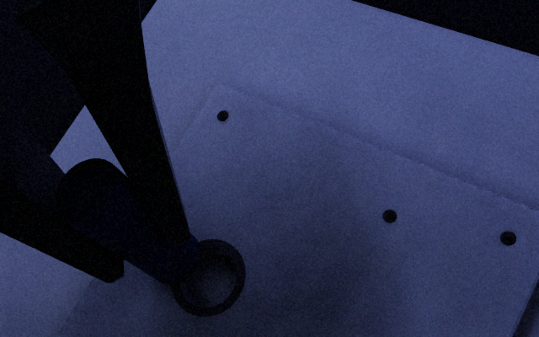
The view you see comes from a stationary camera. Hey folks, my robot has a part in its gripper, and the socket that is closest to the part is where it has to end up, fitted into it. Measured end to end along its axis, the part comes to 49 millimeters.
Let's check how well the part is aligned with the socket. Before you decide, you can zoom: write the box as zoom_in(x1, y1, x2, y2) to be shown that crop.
zoom_in(60, 107, 290, 337)
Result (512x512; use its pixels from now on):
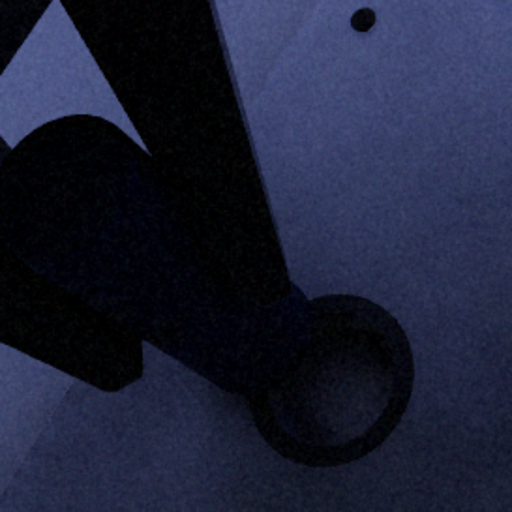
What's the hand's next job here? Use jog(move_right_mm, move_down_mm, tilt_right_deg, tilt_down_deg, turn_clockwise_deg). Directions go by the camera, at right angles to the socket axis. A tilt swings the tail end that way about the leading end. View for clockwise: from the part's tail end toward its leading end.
jog(9.7, 6.1, 0, 1, 0)
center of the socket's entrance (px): (329,378)
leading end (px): (255,334)
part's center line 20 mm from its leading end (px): (188,283)
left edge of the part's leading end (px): (198,338)
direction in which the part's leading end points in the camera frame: [0.26, 0.42, 0.87]
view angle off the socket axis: 25.5°
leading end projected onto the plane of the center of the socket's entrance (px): (260,337)
